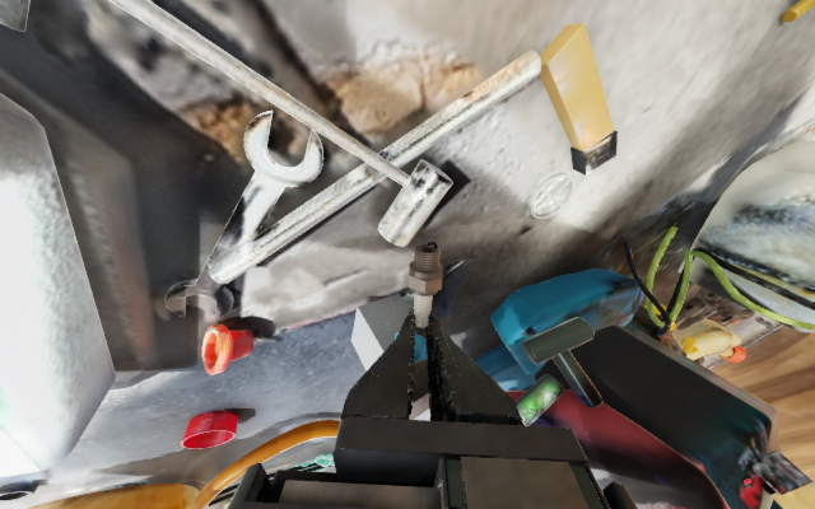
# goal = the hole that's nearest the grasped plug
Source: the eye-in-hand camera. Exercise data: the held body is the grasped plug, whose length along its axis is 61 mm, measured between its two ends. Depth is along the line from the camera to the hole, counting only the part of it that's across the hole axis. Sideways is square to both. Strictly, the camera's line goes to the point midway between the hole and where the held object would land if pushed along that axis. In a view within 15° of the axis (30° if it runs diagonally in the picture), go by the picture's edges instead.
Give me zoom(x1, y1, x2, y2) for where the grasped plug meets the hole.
zoom(340, 200, 560, 420)
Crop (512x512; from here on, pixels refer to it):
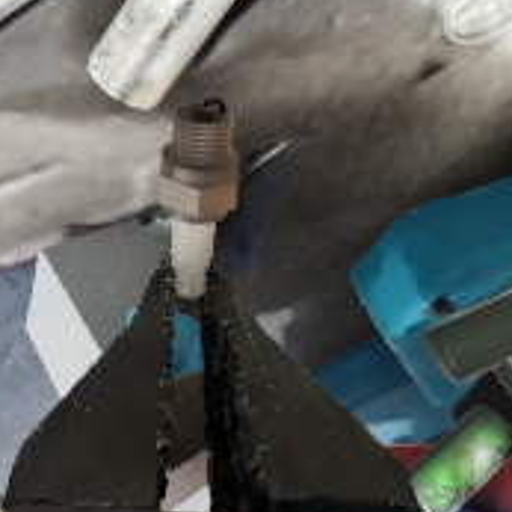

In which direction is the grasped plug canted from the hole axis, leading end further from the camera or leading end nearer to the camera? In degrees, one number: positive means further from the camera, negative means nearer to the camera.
-9

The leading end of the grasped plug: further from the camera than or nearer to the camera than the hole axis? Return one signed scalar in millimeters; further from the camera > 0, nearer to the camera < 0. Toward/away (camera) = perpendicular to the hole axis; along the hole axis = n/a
-4

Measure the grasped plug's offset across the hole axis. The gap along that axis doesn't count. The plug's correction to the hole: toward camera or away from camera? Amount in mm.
Away from camera, 4 mm.

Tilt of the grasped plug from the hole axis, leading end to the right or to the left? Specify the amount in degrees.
Right, 15°

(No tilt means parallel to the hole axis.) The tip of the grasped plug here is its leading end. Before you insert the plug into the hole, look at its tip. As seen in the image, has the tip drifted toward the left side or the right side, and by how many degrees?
The right side, 15 degrees

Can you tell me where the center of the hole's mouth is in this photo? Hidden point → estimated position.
(165,339)

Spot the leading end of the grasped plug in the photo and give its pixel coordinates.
(186,308)

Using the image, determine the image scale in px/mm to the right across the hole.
3.4

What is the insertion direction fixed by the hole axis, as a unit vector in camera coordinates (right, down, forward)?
[-0.23, 0.78, 0.58]

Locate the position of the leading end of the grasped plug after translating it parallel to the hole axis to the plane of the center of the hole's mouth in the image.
(166,354)
